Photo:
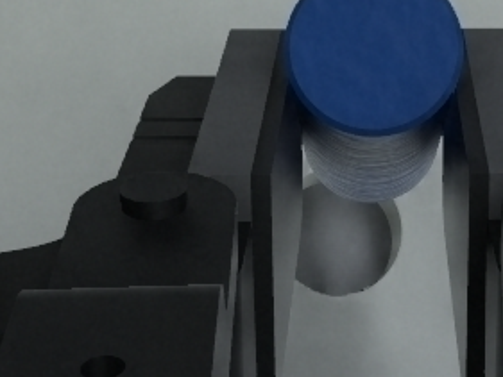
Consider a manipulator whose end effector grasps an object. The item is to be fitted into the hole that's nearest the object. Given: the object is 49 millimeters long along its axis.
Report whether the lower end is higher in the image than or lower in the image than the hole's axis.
Higher
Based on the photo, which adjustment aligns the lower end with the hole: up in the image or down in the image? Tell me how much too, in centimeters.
Down, 0.76 cm
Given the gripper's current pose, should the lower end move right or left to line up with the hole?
Left
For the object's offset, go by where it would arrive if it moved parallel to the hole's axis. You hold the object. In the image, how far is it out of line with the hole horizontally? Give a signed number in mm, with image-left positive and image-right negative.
-1.8 mm
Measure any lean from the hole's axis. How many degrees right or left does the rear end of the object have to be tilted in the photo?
4° right.
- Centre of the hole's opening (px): [338, 230]
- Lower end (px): [370, 135]
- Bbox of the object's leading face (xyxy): [303, 69, 438, 203]
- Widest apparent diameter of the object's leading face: 136 px
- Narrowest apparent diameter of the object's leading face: 134 px
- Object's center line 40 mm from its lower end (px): [373, 66]
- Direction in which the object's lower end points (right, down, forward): [-0.04, 0.27, 0.96]
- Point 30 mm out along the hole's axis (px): [354, 200]
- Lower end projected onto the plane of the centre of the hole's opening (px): [352, 174]
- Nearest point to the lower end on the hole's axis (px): [354, 200]
